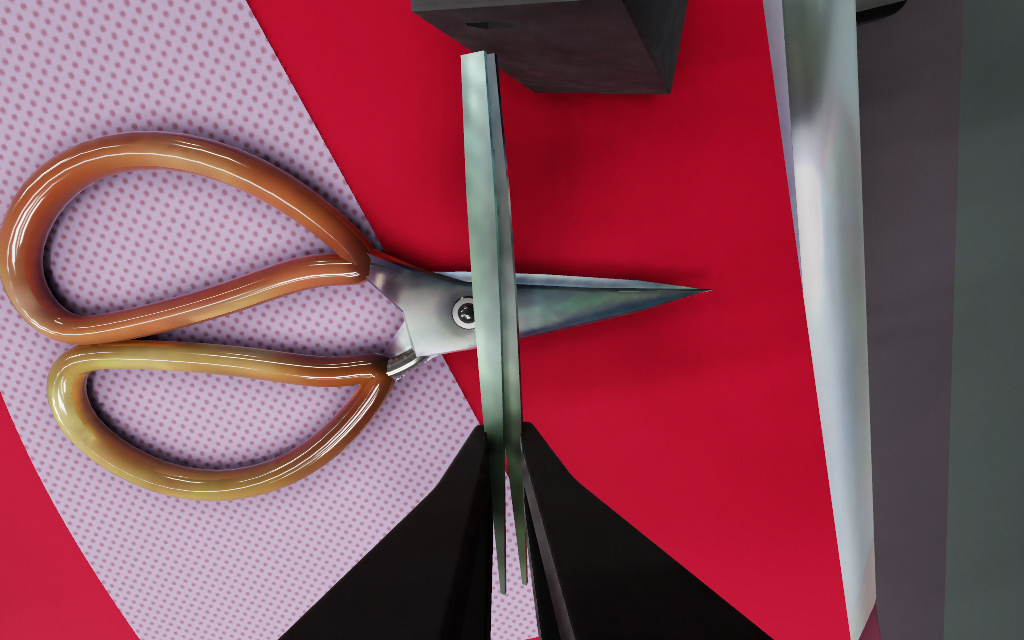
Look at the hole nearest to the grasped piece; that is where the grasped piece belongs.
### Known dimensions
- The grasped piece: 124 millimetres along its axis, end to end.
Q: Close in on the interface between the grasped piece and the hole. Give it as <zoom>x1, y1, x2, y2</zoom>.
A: <zoom>330, 0, 630, 300</zoom>
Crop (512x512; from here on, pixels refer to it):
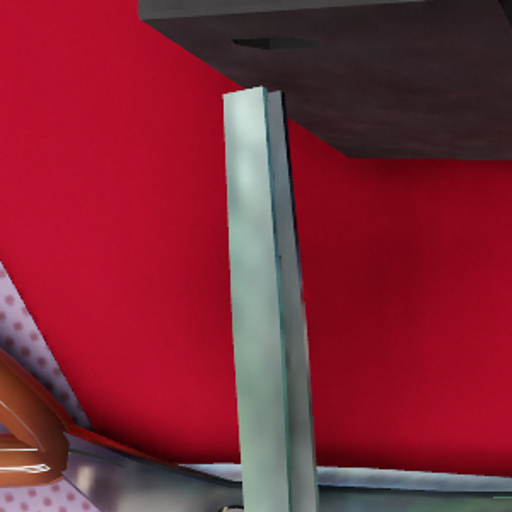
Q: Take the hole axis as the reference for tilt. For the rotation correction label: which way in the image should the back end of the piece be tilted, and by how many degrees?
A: Left, 9°
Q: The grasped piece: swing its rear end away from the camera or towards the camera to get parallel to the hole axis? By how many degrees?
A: 2° away
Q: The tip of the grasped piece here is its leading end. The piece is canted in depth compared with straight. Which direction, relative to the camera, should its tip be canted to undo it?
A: Toward the camera
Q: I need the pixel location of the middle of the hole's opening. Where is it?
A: (277, 43)
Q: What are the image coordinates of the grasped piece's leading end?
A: (253, 90)
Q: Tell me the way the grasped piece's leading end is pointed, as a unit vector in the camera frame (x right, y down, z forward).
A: [-0.06, -0.97, -0.24]
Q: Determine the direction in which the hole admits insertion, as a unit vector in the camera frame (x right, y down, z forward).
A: [0.11, -0.96, -0.26]
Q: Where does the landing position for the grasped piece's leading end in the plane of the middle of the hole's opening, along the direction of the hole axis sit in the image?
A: (257, 39)
